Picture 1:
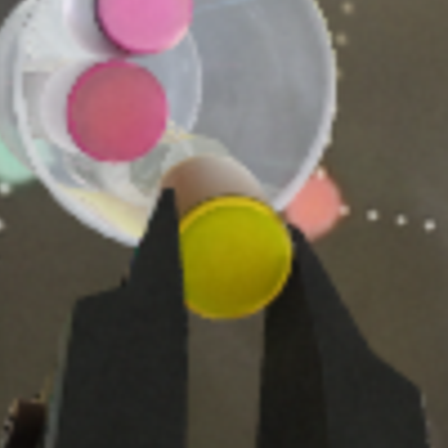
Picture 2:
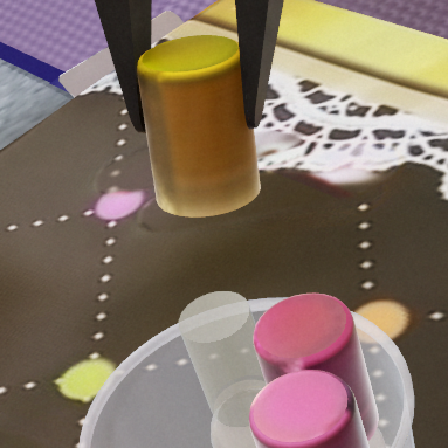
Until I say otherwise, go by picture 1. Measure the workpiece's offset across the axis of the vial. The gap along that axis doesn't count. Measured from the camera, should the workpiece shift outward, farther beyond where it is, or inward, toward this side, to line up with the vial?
Outward
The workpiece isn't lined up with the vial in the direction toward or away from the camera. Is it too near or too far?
Too near
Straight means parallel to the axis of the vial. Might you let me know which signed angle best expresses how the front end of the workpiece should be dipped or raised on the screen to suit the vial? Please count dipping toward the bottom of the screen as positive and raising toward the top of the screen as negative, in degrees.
+12°
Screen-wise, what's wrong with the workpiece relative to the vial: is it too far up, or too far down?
It's too far down on the screen.
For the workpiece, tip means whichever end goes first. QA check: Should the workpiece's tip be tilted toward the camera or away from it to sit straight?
The tip should be tilted 7° toward the camera.
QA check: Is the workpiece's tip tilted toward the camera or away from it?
The tip is tilted 7° away from the camera.
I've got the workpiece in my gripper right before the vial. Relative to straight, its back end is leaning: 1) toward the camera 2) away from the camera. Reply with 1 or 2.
1
